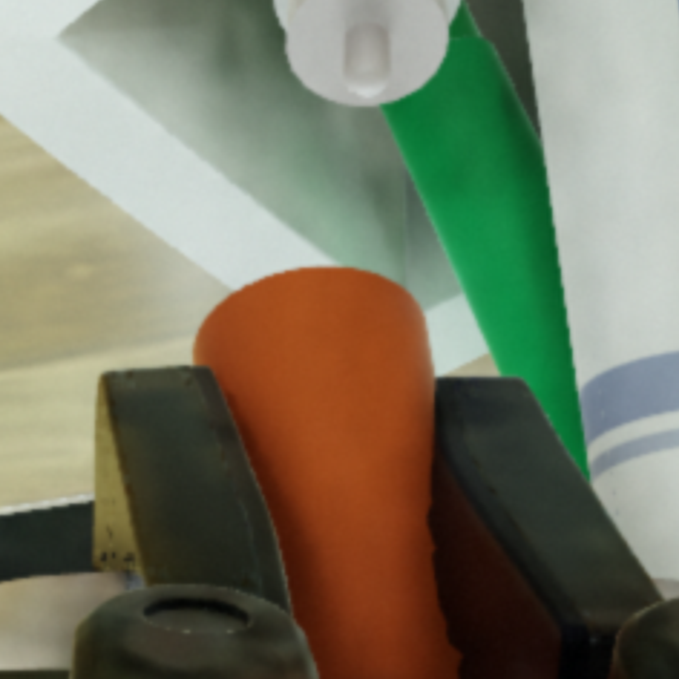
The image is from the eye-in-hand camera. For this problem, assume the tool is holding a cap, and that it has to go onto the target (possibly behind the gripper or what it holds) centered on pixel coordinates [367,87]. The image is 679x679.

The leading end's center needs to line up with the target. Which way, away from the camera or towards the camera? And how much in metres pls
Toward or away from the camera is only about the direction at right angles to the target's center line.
0.0020 m away
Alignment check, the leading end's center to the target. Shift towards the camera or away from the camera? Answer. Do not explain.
away
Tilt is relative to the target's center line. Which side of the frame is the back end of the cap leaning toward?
Right
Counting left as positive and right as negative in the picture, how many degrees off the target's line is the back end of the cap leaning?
-5°
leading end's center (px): (308, 341)
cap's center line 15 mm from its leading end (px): (332, 519)
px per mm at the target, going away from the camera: 9.8
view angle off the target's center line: 45°
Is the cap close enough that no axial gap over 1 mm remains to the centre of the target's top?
no
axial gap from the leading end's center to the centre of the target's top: 0.0256 m
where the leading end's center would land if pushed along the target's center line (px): (300, 73)
